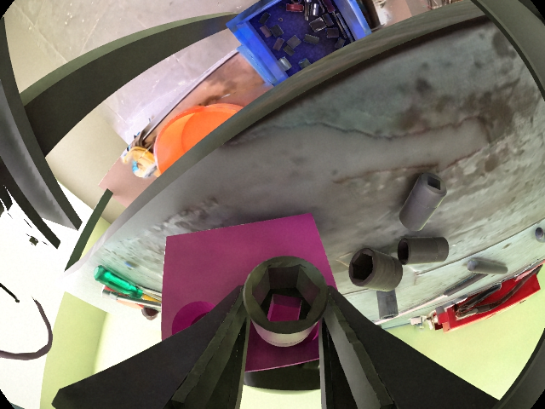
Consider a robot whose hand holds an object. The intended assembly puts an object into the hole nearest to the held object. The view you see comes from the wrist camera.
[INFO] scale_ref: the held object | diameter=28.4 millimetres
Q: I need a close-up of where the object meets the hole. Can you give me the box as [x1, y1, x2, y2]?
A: [210, 260, 340, 390]
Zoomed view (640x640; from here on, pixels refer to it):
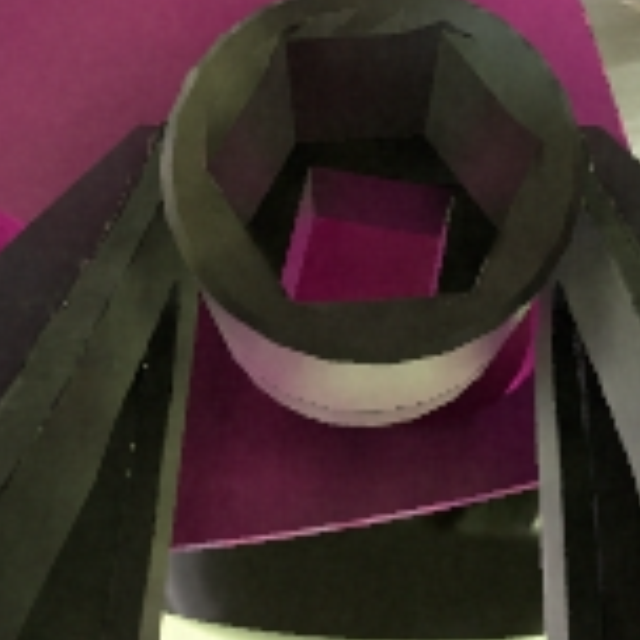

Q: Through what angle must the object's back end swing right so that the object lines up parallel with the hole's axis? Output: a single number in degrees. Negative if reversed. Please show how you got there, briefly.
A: Leading end at [364, 286]
30 mm back along its center line: [371, 193]
If it were straight, that would be at [363, 204]
The difference has a component of 7.9 px right
At about 13.85 px/mm, that's 7.9 / 13.85 = 0.6 mm
Its back end leans asin(0.6 / 30) = 1° that way, so its leading end points left
So: -1

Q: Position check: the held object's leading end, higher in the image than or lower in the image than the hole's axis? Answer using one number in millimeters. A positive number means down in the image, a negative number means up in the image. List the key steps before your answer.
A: Leading end at [364, 286], hole at [407, 278]
Gap along the axis ≈ 3.5 mm
Pushed straight in, it lands at [364, 293]
Its miss has a component of 13.3 px down in the image
Scale that way ≈ 9.41 px/mm
Offset = 13.3 / 9.41 = 1.4 mm
So: 1.4

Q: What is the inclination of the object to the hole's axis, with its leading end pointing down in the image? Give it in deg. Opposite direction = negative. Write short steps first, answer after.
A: Leading end at [364, 286]
30 mm back along its center line: [371, 193]
If it were straight, that would be at [363, 204]
The difference has a component of 11.2 px up in the image
At about 12.82 px/mm, that's 11.2 / 12.82 = 0.9 mm
Its back end leans asin(0.9 / 30) = 2° that way, so its leading end points down in the image
So: 2

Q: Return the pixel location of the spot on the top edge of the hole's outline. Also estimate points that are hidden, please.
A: [401, 136]

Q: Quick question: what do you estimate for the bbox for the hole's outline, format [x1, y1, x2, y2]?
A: [248, 136, 562, 429]

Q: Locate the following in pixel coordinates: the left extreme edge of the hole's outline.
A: [248, 281]

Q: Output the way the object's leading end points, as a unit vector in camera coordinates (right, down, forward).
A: [0.03, 0.67, 0.74]

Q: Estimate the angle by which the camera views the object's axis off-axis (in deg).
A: 14°
